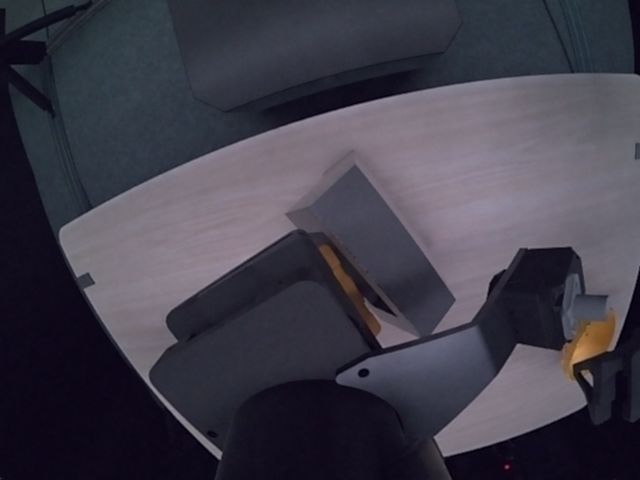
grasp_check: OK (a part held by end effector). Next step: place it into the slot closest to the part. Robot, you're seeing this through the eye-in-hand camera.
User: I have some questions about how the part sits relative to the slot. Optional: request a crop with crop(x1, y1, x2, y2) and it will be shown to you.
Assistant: crop(290, 190, 460, 360)
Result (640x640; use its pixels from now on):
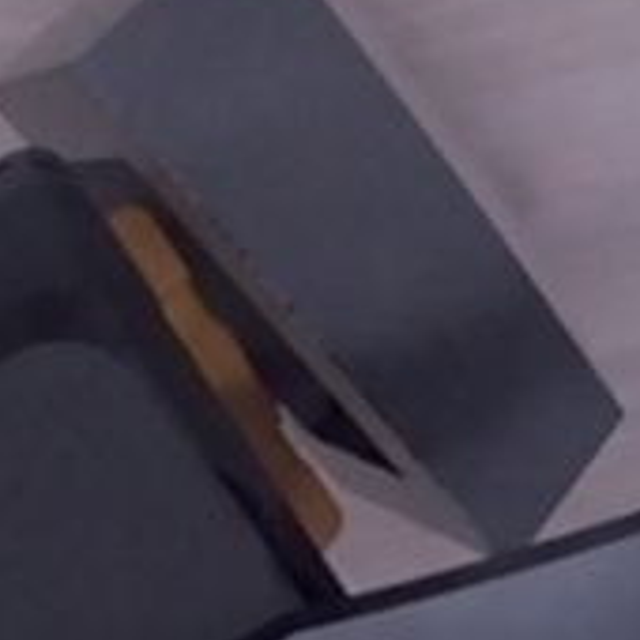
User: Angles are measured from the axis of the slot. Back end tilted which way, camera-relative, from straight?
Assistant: Toward the camera.
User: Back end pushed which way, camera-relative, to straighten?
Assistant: Away from the camera.
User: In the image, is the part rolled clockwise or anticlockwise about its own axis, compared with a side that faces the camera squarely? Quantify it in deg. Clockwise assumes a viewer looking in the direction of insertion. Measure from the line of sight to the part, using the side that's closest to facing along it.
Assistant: Clockwise, 24°
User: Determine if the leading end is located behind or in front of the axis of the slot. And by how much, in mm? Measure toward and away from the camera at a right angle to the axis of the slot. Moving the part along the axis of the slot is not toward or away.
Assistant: Unclear from this view: probably between 5.0 mm in front and 8.0 mm behind. A closer look or another angle would help.
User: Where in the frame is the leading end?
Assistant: (209, 369)
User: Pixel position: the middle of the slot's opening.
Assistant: (234, 320)
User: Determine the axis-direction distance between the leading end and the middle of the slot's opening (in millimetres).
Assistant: 8.8 mm
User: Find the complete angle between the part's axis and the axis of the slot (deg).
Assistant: 16°
